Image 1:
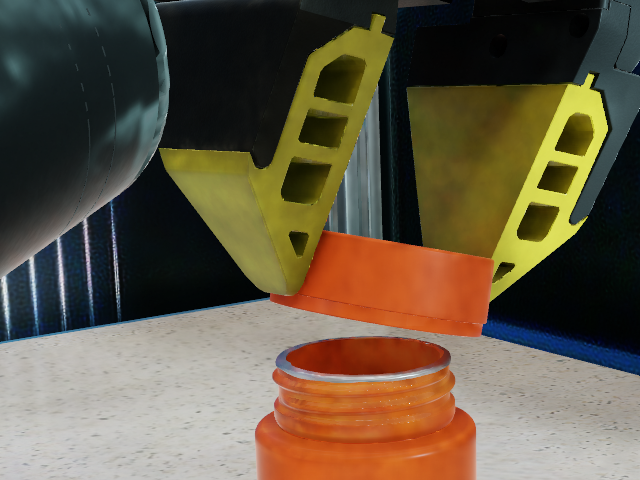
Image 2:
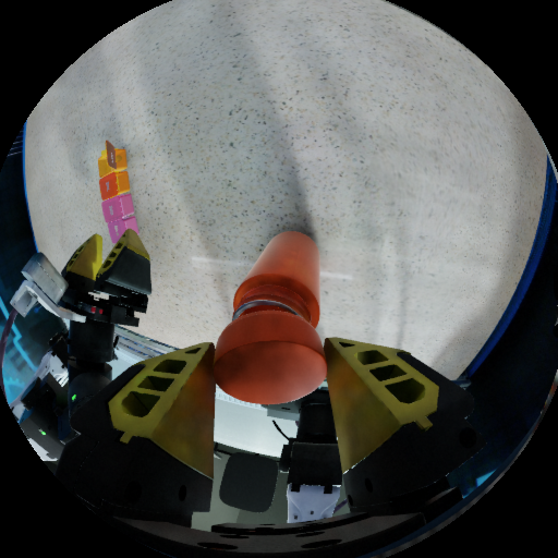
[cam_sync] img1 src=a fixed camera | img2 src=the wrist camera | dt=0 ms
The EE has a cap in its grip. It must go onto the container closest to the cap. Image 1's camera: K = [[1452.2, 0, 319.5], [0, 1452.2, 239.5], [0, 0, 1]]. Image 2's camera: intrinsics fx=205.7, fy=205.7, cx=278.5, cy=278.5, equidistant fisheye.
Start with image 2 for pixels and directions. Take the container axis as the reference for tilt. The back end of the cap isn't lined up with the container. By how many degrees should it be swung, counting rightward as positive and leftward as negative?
-14°
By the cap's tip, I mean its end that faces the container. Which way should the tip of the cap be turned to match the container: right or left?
Right
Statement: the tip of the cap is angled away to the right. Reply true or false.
false
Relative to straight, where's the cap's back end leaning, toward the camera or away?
It's leaning toward the camera.
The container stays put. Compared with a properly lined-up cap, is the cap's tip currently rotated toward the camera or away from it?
The tip is rotated 4° away from the camera.
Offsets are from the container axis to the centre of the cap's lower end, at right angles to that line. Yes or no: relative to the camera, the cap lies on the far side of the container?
Yes
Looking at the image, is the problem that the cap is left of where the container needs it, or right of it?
It's right of it.
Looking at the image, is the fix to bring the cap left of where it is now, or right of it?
The fix is to bring it left.
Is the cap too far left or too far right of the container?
right
